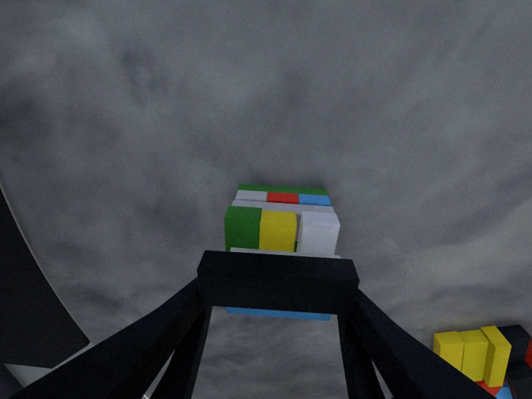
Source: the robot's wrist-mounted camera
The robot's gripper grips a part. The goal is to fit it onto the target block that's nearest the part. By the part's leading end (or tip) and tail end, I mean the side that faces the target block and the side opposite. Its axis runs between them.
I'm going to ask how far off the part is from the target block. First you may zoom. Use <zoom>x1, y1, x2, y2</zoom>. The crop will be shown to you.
<zoom>170, 150, 380, 360</zoom>
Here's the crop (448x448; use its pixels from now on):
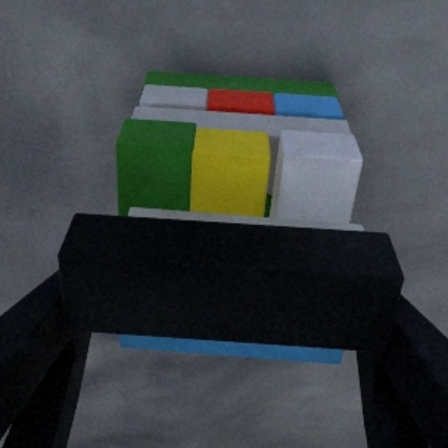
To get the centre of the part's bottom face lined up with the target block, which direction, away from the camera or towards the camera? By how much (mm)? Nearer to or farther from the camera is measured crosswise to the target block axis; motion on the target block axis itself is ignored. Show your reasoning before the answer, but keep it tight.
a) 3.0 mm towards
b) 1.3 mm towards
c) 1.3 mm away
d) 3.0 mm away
Leading end at (227, 259), target block at (229, 184)
Gap along the axis ≈ 25.4 mm
Pushed straight on, it lands at (229, 173)
Its miss has a component of 11.7 px towards the camera
Scale that way ≈ 3.94 px/mm
Offset = 11.7 / 3.94 = 3.0 mm
Answer: d
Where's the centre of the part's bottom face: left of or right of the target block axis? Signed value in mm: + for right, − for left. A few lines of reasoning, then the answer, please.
Leading end at (227, 259), target block at (229, 184)
Gap along the axis ≈ 25.4 mm
Pushed straight on, it lands at (229, 173)
Its miss has a component of 0.4 px left
Scale that way ≈ 4.76 px/mm
Offset = 0.4 / 4.76 = 0.1 mm
Answer: -0.1
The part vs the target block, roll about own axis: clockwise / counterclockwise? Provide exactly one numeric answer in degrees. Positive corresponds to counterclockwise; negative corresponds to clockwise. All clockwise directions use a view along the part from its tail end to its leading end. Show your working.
Across its leading end, its midline runs from (77, 249) to (379, 269)
Matched to the target block, that would run from (77, 248) to (379, 270)
So it's rolled about 1° counterclockwise
Answer: +1
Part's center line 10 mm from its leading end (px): (226, 305)
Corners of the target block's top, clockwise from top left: (191, 150), (273, 155), (265, 217), (188, 212)
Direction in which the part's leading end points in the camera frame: [0.05, -0.46, 0.89]
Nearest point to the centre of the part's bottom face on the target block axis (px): (227, 272)
